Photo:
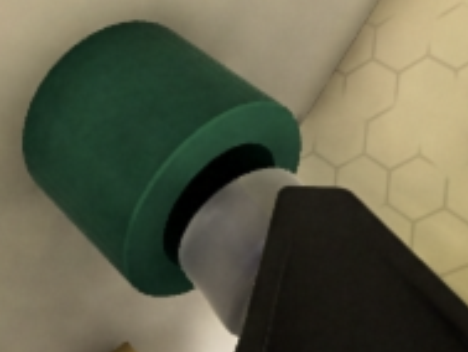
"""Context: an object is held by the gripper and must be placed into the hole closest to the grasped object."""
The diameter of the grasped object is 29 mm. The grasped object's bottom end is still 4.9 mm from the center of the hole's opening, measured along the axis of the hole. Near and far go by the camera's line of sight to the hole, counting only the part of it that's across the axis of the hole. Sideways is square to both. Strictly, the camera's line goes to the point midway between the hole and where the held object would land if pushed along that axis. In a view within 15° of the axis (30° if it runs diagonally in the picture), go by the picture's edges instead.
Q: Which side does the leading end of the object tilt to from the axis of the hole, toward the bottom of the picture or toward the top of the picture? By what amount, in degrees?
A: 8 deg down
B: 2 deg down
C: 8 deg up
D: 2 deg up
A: C

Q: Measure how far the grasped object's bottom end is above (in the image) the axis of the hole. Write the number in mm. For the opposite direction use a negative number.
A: -0.3

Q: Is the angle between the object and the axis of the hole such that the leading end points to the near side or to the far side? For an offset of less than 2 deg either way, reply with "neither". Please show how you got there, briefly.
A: If it were straight, the object would be seen about 63° from end-on
It's seen about 58° from end-on
Its rear end leans 63 - 58 = 5° to the near side, so its leading end points to the far side
Answer: Far side
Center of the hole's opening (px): (222, 206)
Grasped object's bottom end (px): (241, 224)
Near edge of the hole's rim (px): (190, 180)
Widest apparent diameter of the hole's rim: 149 px
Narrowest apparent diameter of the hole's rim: 74 px
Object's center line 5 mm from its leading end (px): (255, 241)
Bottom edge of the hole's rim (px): (173, 263)
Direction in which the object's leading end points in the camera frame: [-0.56, -0.63, 0.54]
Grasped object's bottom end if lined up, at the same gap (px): (238, 220)
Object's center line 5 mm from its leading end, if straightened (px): (258, 239)
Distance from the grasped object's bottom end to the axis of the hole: 2.0 mm
